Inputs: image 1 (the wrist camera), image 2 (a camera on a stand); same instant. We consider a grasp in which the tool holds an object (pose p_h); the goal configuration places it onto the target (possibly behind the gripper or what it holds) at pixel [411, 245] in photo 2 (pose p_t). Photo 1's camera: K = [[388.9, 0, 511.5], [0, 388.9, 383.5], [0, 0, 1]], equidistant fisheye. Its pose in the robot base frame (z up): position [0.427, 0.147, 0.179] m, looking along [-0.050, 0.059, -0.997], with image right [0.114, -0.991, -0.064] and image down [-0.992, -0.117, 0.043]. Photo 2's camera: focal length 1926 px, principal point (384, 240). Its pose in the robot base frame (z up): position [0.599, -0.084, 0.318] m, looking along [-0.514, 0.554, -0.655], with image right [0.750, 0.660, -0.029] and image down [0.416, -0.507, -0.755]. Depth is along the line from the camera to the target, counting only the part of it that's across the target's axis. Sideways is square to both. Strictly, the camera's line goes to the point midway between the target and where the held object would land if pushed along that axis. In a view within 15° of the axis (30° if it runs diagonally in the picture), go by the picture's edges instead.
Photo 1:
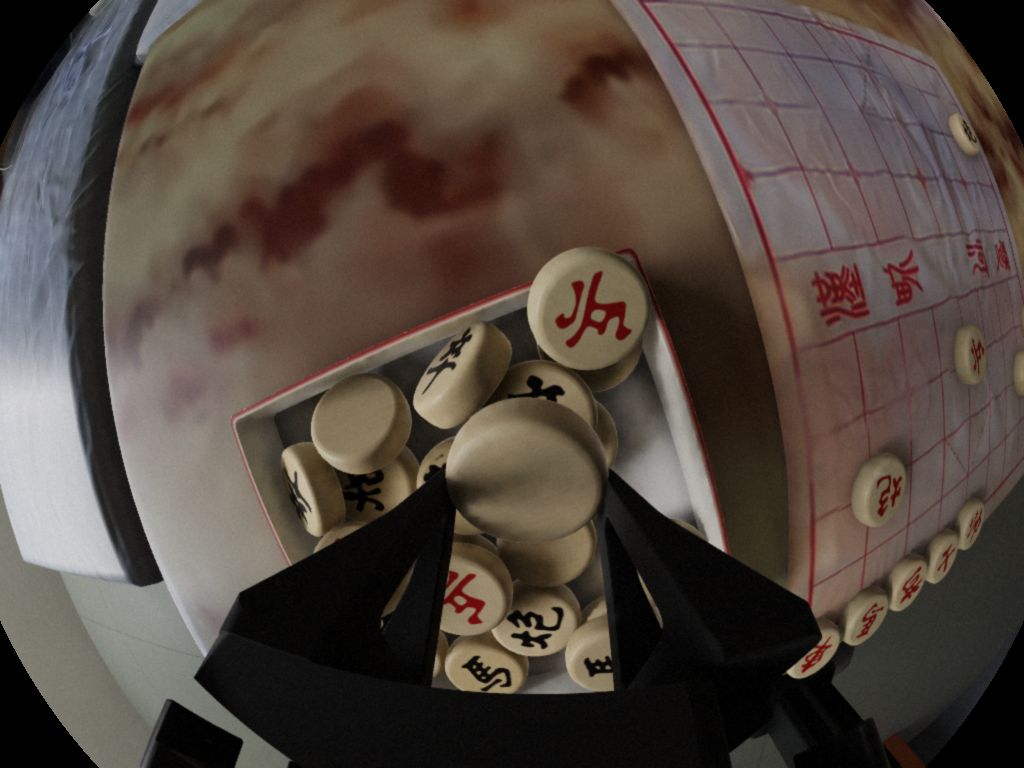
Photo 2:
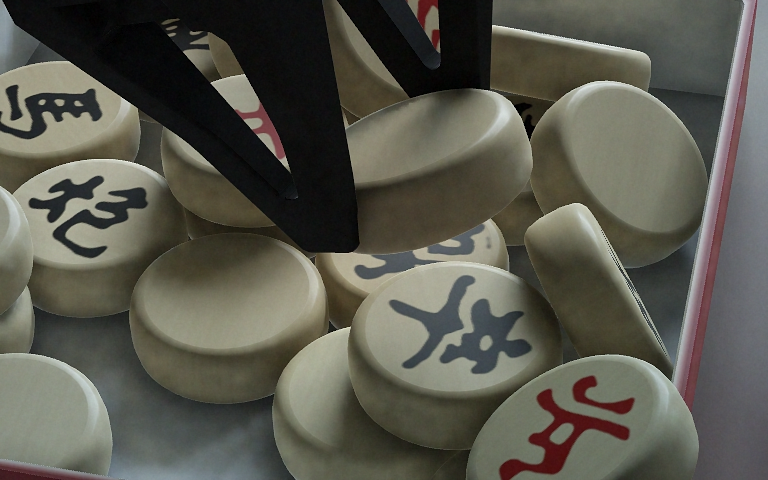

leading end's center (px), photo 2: (431, 203)

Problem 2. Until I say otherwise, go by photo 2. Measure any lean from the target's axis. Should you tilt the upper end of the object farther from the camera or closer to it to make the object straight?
closer

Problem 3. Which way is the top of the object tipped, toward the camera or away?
away
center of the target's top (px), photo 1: (464, 490)
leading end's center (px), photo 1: (528, 459)

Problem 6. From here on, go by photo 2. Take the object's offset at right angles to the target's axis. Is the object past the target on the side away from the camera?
No

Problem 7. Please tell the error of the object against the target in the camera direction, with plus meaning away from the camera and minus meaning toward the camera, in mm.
-38.0 mm
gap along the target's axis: 44.6 mm
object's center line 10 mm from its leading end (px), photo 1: (526, 480)
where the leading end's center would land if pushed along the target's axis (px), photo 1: (531, 434)
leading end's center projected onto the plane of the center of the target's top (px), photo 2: (434, 358)
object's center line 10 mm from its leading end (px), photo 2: (415, 160)

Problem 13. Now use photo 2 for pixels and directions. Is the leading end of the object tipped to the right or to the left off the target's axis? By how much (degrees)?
18° right

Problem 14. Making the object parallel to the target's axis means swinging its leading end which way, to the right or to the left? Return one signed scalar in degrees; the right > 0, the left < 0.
-18
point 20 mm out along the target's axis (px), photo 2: (409, 179)
